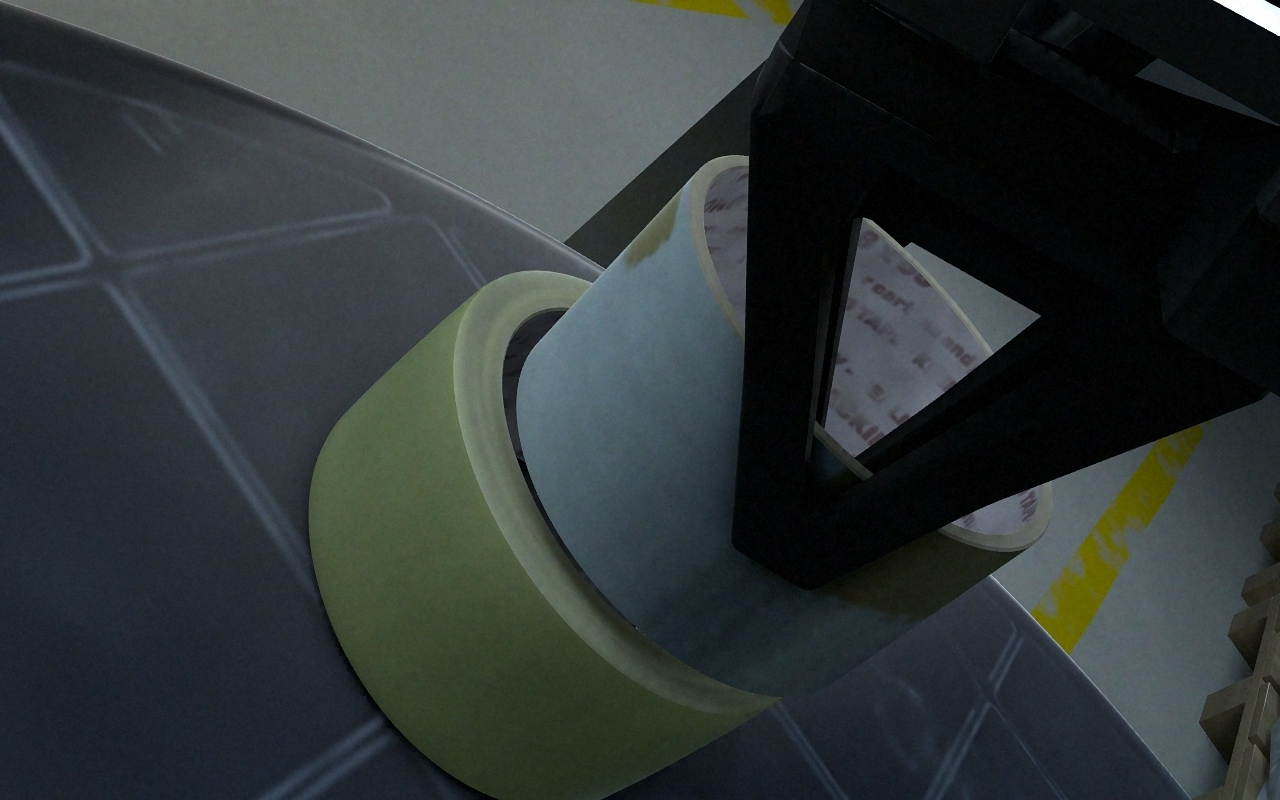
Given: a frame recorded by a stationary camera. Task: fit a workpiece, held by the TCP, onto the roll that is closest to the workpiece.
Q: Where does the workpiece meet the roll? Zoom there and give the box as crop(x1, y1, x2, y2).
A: crop(340, 20, 1120, 800)
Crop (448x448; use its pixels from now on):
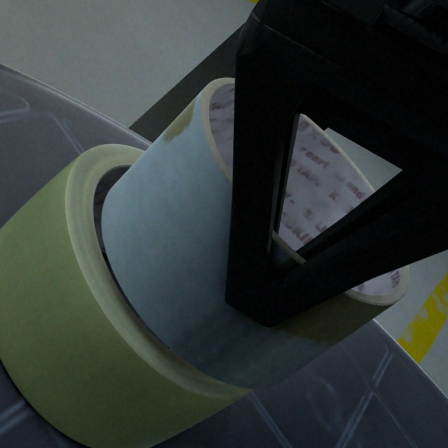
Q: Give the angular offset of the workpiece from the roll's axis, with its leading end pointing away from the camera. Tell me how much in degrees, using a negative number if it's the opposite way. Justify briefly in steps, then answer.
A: If it were straight, the workpiece would be seen about 59° from end-on
It's seen about 58° from end-on
Its back end leans 59 - 58 = 1° closer to the camera, so its leading end points farther from the camera
=> 1
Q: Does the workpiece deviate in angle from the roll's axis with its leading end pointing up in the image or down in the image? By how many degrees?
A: down, 5°
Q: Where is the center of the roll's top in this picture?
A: (182, 261)
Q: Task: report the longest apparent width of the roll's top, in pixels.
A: 292 px
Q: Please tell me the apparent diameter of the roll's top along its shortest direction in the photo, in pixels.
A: 157 px
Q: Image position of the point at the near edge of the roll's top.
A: (104, 312)
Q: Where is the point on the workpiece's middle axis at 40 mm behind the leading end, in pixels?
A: (290, 200)
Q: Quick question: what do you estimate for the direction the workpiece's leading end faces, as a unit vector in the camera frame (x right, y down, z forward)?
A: [-0.61, 0.59, 0.52]
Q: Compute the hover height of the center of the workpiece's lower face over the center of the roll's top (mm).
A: 5.3 mm
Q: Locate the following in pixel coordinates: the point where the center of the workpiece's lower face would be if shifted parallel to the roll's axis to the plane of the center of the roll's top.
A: (195, 280)
